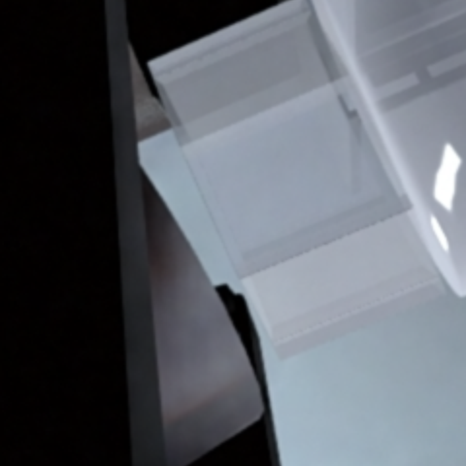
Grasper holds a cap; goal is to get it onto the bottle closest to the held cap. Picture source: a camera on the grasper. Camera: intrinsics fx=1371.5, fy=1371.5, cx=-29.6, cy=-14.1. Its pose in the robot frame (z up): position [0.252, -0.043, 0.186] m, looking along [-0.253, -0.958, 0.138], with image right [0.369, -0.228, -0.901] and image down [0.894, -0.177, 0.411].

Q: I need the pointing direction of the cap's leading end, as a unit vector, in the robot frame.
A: [-0.14, -0.23, -0.96]
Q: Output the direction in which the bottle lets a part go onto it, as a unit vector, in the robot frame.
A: [0.00, 0.00, -1.00]
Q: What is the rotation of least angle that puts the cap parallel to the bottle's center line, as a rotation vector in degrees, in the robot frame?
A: [13, -8, 0]
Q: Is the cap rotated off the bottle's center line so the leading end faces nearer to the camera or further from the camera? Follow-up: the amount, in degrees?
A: Further, 14°
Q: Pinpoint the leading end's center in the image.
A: [146, 235]
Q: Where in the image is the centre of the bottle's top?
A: [213, 205]
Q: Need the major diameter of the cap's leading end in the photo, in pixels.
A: 418 px
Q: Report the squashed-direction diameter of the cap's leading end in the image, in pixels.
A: 58 px
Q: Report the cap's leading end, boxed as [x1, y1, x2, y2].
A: [43, 59, 264, 418]
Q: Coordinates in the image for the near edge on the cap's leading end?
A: [173, 215]
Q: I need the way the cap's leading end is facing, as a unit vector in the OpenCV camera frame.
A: [0.87, -0.48, 0.12]
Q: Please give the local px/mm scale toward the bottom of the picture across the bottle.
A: 12.7
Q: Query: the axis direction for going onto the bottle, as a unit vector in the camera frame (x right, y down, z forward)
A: [0.90, -0.41, -0.14]
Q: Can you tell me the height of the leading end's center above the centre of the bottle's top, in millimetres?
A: 5.5 mm
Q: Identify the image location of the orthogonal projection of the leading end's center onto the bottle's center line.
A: [150, 231]
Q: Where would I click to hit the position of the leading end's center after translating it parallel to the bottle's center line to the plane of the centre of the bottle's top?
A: [212, 207]
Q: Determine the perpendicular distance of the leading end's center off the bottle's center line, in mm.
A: 4.2 mm
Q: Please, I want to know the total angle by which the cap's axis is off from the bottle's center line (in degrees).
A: 16°
